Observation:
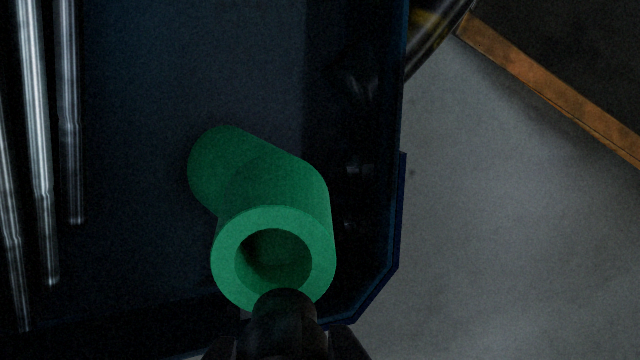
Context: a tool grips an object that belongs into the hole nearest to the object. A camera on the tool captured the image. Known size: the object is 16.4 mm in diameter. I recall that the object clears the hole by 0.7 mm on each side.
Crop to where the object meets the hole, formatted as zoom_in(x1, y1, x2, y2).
zoom_in(160, 100, 420, 360)
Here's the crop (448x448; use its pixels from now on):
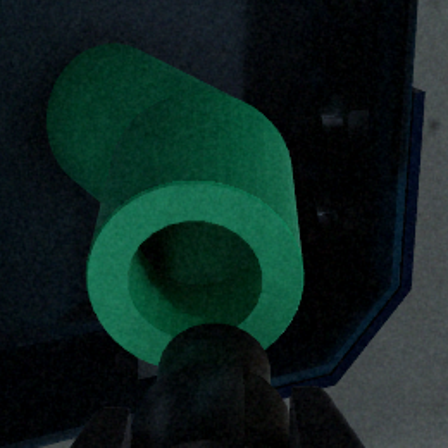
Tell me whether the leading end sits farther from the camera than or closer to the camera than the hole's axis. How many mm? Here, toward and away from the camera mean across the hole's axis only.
2.5 mm closer
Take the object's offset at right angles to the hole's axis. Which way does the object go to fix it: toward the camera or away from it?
Away from the camera, 2.5 mm.
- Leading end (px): (214, 368)
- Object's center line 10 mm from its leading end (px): (212, 421)
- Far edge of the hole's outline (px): (192, 339)
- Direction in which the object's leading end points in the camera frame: [-0.03, -0.37, 0.93]
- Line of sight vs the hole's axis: 29 degrees
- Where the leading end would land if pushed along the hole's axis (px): (217, 265)
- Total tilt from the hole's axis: 1 degree
